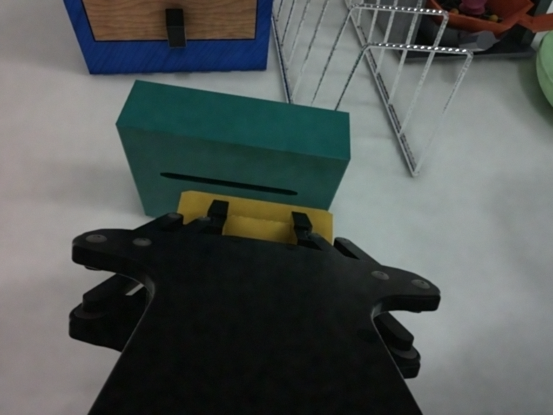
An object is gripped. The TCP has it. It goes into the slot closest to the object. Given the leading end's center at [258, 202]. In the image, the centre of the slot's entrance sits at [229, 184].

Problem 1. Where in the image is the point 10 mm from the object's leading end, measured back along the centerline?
[256, 221]
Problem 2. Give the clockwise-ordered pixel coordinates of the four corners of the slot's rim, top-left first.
[159, 171], [298, 191], [296, 196], [160, 177]
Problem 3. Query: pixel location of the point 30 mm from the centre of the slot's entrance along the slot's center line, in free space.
[219, 234]
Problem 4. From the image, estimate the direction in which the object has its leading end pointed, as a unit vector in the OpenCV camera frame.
[0.09, -0.88, 0.46]
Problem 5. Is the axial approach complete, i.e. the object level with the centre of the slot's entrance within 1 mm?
no
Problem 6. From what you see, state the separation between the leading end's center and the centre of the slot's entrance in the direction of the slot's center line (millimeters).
17.6
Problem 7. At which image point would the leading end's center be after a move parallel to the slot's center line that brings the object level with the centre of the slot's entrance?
[262, 173]
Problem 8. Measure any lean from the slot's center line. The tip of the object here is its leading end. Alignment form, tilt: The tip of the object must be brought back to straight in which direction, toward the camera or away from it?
The tip must be brought back 6° away from the camera.
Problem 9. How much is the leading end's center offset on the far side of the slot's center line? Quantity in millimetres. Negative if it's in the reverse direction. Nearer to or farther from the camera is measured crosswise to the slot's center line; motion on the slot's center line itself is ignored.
-13.9
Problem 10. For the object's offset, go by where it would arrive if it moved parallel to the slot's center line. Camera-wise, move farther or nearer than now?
Farther
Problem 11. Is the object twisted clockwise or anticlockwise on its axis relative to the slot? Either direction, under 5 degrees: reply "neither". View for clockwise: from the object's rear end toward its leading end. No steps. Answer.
neither
